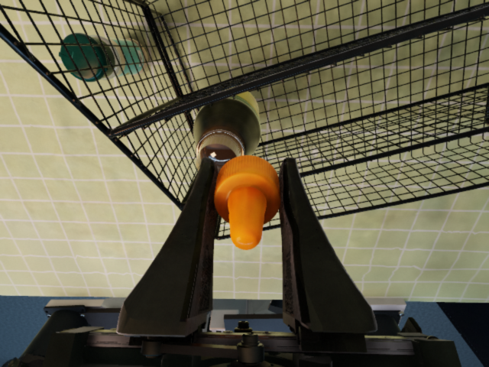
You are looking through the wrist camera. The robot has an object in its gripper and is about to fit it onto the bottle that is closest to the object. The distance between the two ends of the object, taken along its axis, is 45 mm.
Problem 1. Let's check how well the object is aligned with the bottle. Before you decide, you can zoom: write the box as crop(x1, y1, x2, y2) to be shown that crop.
crop(190, 110, 380, 300)
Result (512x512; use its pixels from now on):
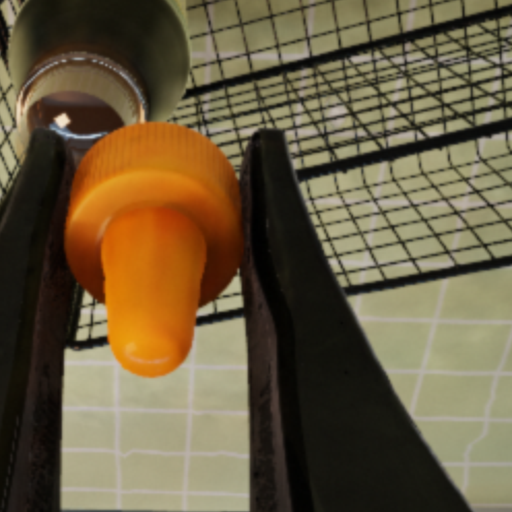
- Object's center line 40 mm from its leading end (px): [150, 337]
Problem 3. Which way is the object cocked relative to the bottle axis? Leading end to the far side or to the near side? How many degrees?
Near side, 1.0°
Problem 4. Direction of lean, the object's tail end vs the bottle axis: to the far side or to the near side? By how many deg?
Far side, 1.0°
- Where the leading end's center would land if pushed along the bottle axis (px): [157, 128]
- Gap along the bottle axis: 36 mm
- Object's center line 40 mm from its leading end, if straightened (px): [151, 333]
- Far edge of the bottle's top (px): [73, 172]
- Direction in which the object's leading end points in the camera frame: [0.03, -0.48, 0.88]
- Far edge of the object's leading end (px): [141, 265]
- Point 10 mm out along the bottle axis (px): [75, 139]
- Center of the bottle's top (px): [80, 123]
